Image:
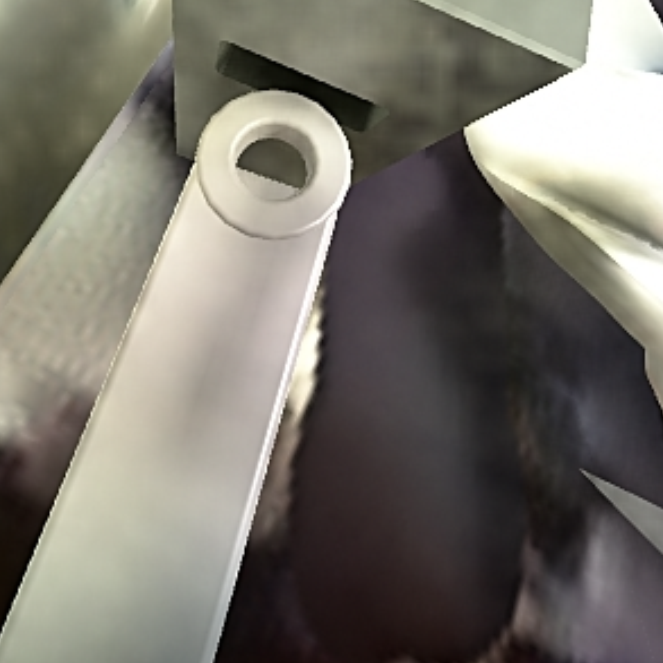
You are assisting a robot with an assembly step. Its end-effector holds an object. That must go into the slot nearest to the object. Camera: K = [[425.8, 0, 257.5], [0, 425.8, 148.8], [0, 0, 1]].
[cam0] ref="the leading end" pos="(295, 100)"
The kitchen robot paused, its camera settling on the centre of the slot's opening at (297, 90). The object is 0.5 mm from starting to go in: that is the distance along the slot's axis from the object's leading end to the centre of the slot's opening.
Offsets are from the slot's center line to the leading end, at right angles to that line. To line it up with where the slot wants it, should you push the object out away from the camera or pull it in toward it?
Pull in

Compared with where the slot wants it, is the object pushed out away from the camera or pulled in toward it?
Pushed out

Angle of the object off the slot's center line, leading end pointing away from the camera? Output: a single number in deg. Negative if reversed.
0

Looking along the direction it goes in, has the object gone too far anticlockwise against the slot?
Yes

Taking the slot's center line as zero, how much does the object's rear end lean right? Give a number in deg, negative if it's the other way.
1
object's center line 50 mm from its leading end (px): (148, 520)
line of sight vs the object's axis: 63 deg
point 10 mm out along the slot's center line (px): (273, 156)
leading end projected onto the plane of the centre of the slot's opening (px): (296, 97)
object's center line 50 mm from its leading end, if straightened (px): (140, 517)
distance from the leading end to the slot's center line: 2.2 mm
